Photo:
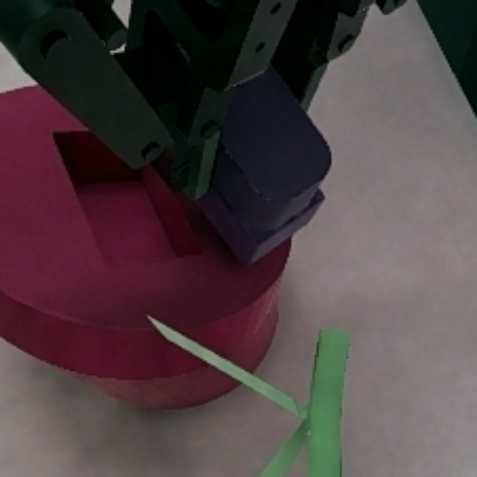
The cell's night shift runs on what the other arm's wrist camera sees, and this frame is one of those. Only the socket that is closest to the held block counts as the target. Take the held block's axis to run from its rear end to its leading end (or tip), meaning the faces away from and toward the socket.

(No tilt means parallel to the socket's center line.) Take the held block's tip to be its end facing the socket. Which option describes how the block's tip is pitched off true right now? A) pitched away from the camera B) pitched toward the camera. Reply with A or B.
A
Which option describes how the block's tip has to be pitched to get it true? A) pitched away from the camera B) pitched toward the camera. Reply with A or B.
B
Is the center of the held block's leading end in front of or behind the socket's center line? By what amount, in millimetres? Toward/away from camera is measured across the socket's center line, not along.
1.2 mm in front
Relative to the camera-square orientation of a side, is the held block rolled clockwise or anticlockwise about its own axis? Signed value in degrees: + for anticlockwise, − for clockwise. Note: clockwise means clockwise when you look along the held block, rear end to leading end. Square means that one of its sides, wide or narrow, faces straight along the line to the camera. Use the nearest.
-35
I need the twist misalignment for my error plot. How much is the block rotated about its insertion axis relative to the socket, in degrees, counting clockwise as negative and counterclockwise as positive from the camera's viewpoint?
21°
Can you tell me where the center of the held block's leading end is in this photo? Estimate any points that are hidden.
(224, 170)
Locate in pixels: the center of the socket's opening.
(126, 192)
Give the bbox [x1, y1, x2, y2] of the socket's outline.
[50, 130, 204, 265]
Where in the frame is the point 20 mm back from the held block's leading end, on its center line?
(233, 137)
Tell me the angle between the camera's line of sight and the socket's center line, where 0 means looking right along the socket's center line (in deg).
50
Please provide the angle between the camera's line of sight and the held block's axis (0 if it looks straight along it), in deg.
29
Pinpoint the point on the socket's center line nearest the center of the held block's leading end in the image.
(127, 144)
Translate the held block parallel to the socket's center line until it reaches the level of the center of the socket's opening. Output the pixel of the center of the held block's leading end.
(215, 214)
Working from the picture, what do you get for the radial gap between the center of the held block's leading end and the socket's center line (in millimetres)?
32.6
